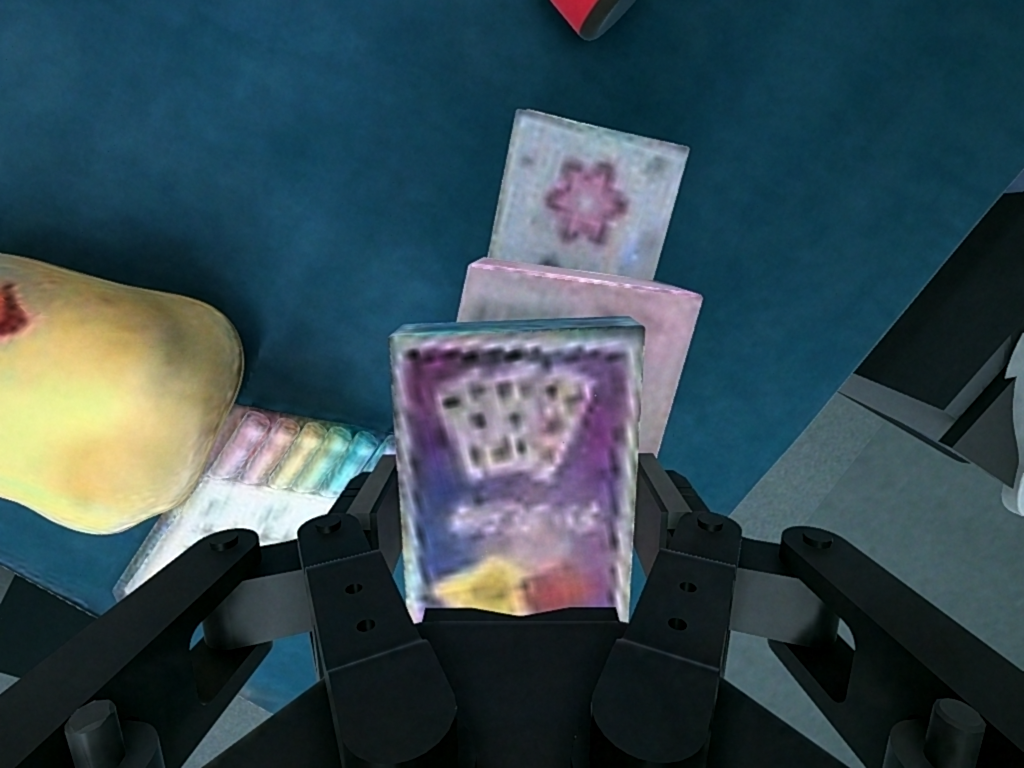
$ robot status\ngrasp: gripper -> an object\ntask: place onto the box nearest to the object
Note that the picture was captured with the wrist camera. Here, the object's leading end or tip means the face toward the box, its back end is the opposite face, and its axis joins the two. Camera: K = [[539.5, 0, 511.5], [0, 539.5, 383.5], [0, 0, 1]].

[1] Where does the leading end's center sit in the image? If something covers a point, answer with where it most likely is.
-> (516, 478)
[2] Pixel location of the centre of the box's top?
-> (543, 442)
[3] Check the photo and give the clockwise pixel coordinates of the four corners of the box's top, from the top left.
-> (457, 246), (705, 297), (615, 607), (404, 568)
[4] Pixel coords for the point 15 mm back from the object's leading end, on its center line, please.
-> (516, 502)
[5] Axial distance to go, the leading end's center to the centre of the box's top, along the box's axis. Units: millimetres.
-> 2.9 mm
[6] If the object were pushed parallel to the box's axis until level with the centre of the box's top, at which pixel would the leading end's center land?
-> (516, 474)
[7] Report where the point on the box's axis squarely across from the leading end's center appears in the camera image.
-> (543, 446)
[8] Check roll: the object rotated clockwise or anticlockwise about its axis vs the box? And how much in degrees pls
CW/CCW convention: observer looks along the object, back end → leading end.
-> Anticlockwise, 11°
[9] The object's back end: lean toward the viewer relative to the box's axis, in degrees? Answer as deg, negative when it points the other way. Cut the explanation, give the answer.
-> +1
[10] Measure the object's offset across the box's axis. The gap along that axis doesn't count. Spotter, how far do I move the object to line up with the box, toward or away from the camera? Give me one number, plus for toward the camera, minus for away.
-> +9.6 mm
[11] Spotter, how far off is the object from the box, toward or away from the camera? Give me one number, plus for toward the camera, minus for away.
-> -9.6 mm
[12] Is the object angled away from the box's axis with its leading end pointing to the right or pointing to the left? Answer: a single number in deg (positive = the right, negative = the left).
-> -1
